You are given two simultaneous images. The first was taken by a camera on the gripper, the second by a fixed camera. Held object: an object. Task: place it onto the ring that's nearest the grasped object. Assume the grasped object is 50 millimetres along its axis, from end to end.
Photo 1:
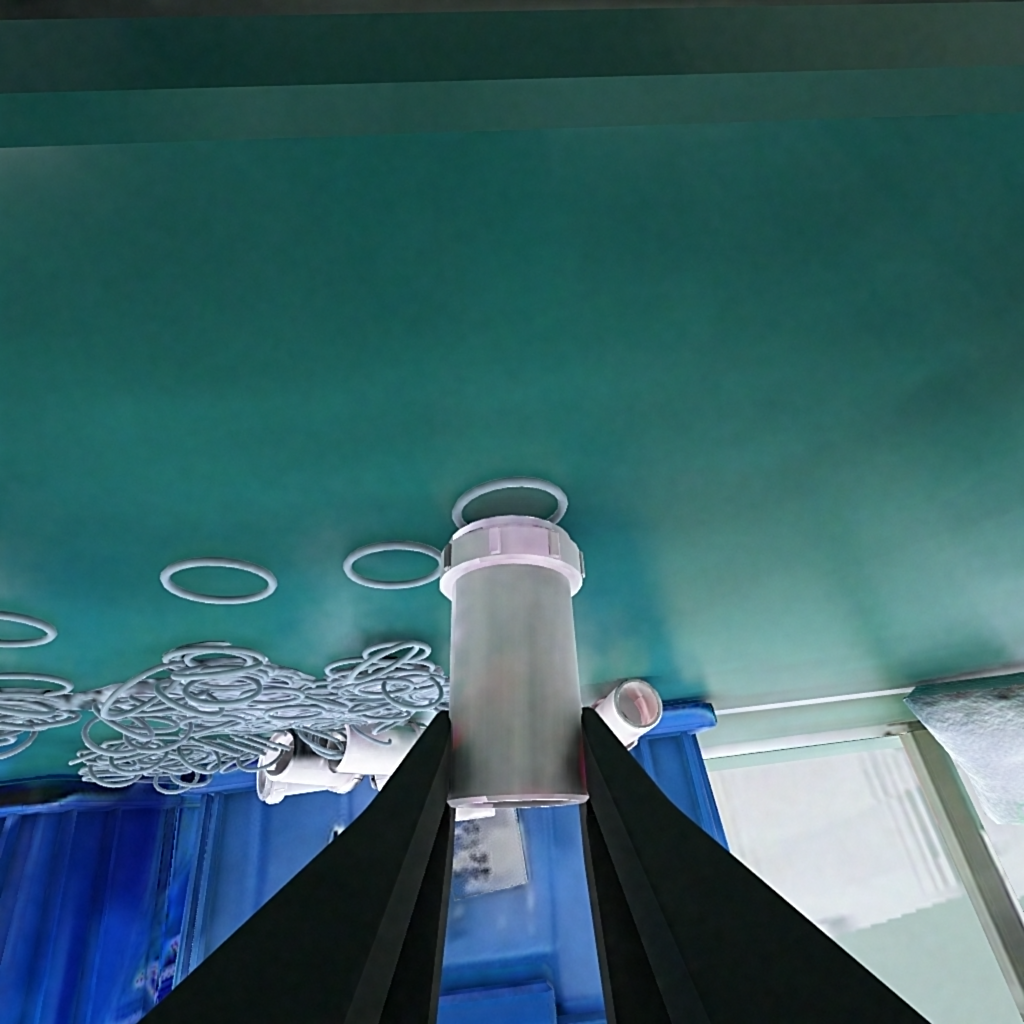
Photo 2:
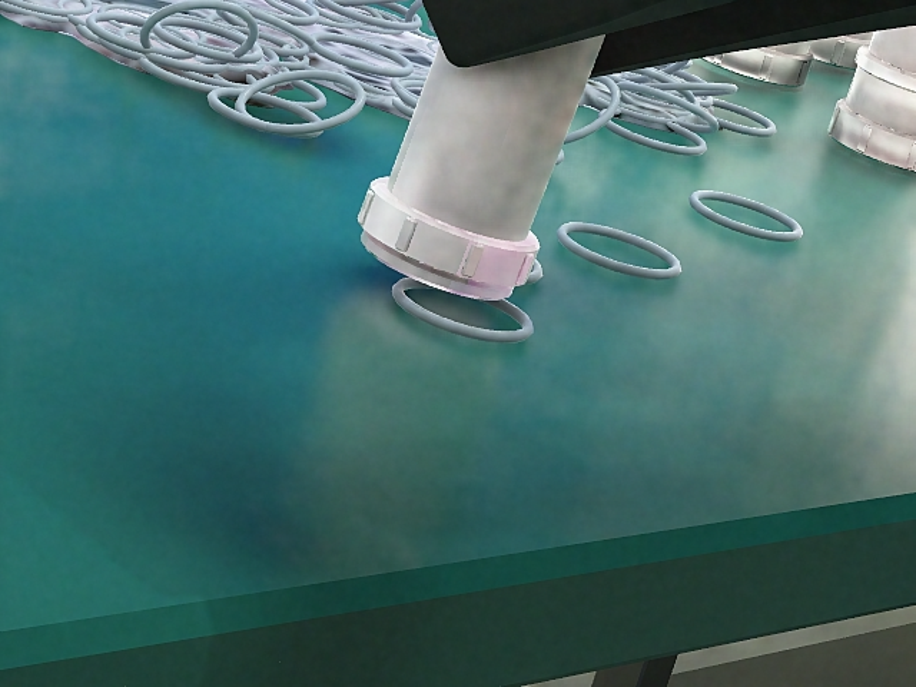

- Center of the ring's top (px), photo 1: (510, 514)
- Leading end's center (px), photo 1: (509, 544)
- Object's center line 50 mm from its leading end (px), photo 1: (518, 801)
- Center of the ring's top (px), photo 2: (464, 304)
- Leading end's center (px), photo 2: (434, 269)
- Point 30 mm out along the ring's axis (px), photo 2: (517, 134)
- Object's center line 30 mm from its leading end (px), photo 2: (498, 101)
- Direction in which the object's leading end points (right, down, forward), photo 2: [-0.35, 0.91, 0.24]
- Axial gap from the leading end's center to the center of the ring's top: 3 mm
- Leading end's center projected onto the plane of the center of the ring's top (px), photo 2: (430, 284)
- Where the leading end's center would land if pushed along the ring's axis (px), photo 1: (508, 533)

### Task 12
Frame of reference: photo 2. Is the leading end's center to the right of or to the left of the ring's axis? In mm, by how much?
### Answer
Left, 6 mm

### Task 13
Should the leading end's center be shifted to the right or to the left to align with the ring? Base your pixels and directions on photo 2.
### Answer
Right

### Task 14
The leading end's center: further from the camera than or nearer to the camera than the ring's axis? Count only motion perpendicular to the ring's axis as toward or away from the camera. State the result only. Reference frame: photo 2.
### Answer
Further

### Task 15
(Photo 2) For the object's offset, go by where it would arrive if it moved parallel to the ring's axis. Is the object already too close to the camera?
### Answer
No

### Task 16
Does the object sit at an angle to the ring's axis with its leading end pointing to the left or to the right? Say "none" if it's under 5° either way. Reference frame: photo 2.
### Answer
none

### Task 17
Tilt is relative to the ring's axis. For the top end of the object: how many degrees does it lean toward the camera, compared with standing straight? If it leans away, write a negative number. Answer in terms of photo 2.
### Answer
-3°

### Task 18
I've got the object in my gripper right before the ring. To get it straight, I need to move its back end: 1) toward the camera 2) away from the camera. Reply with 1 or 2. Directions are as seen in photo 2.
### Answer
1

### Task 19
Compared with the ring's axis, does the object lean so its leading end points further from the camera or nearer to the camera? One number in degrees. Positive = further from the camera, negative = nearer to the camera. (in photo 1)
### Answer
1
